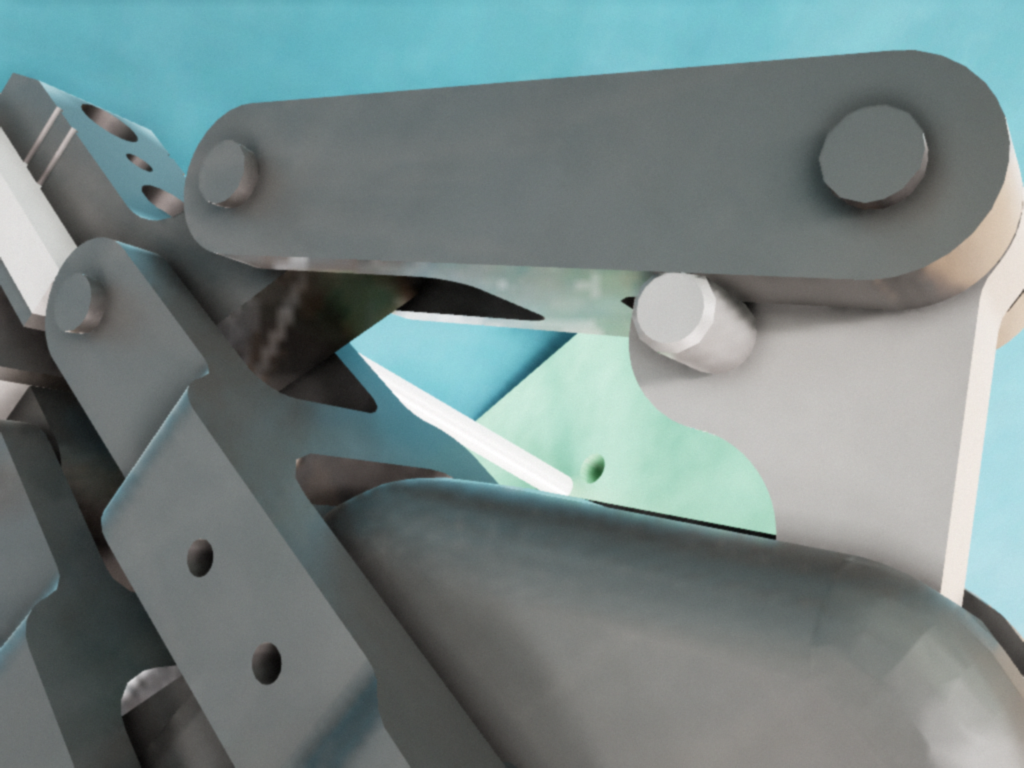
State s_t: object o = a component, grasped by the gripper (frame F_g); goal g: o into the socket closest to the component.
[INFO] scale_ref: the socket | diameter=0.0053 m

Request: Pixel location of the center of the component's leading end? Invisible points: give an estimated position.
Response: (565, 489)
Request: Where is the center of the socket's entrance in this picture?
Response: (592, 468)
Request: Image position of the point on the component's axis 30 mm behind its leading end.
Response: (425, 407)
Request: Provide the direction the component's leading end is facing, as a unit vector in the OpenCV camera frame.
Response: [0.74, 0.47, 0.48]
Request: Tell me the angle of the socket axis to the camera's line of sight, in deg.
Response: 47.4 degrees
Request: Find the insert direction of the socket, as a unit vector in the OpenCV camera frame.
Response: [0.70, 0.40, 0.59]
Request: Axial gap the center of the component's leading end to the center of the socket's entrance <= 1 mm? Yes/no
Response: yes
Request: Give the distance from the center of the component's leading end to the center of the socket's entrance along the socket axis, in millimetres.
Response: 0.3 mm
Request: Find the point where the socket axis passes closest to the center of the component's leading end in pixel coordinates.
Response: (591, 467)
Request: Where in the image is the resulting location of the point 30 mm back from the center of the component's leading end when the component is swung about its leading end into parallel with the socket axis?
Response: (432, 422)
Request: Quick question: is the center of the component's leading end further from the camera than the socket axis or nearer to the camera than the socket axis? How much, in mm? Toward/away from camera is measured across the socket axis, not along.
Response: further, 3.1 mm
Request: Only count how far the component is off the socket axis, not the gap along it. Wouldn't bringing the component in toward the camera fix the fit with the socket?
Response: Yes
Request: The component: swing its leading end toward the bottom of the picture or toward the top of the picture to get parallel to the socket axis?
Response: up
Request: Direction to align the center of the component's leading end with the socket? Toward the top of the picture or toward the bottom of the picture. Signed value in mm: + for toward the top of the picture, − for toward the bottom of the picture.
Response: 5.2
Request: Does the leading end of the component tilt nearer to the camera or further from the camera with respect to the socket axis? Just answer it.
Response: nearer
